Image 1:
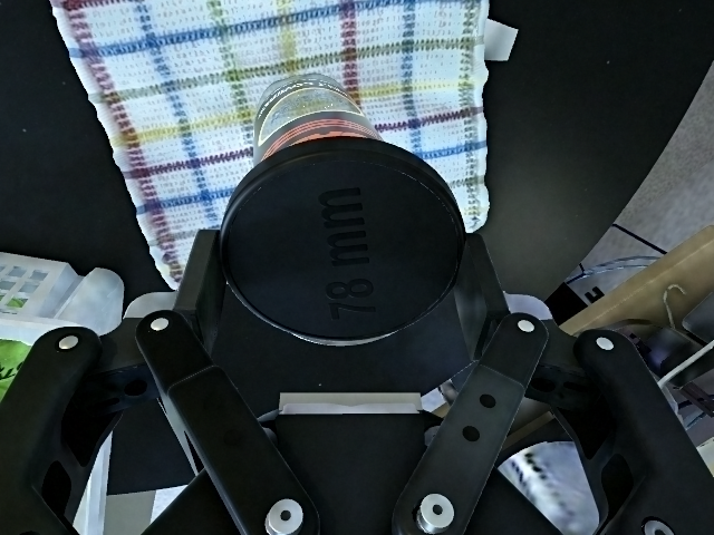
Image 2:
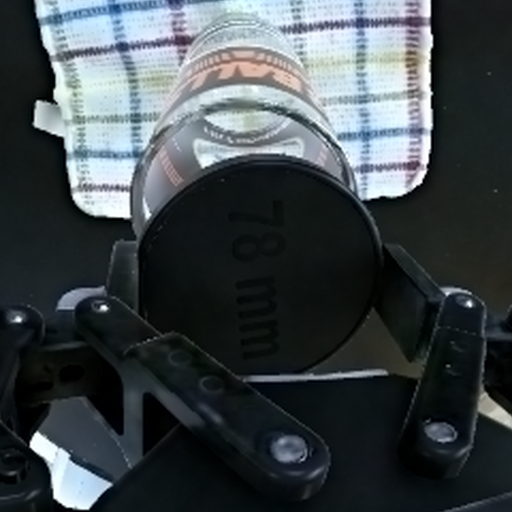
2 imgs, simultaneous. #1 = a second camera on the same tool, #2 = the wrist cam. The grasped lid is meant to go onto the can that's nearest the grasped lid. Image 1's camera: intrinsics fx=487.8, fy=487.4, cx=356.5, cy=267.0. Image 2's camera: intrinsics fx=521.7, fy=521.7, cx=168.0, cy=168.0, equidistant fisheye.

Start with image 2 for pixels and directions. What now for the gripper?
Tilt the grasped lid's rear end 9° to the left and 9° further from the camera, pivoting on its leading end. Shift the grasped lid 4.0 mm to the left and 16.7 mm nearer to the camera. Then slide it straight on.
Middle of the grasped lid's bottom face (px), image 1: [343, 244]
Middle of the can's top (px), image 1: [354, 268]
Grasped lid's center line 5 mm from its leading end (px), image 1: [343, 254]
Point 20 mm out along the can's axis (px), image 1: [364, 298]
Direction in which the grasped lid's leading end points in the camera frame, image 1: [-0.04, -0.66, 0.75]
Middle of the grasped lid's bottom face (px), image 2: [257, 273]
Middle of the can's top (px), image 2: [244, 211]
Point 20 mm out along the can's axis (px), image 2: [244, 246]
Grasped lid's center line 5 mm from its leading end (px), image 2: [260, 280]
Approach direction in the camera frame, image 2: [0.12, -0.42, 0.90]
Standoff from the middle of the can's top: 10.7 mm
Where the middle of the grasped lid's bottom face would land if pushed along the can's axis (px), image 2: [257, 254]
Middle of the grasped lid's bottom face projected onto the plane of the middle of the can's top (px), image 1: [338, 230]
